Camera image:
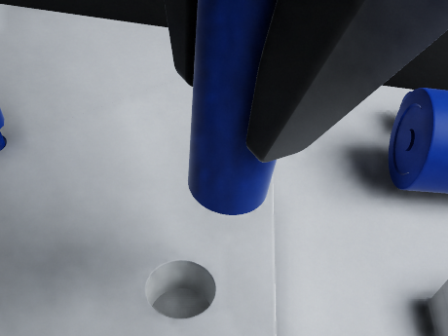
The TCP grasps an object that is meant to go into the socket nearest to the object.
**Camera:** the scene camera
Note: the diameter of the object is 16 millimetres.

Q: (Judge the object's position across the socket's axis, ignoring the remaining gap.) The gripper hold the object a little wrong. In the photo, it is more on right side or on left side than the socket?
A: Right side
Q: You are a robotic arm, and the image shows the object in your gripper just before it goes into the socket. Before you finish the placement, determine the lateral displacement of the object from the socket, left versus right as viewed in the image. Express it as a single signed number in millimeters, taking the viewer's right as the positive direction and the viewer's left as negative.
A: +9.2 mm
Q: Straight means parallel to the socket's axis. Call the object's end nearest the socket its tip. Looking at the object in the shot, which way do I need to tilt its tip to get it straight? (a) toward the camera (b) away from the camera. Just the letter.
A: a
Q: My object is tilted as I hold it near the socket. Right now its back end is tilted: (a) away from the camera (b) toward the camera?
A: b
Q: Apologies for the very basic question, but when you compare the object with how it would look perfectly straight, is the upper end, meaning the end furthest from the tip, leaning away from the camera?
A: No
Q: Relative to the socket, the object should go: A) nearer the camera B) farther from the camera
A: A
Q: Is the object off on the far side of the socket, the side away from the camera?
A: Yes
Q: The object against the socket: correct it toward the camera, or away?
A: toward the camera
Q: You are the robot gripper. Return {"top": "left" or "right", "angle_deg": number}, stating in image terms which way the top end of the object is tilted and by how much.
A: {"top": "right", "angle_deg": 2.1}
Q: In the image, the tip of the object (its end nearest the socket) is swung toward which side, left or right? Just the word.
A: left
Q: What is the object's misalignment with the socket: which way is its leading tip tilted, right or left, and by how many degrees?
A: Left, 2.1 degrees
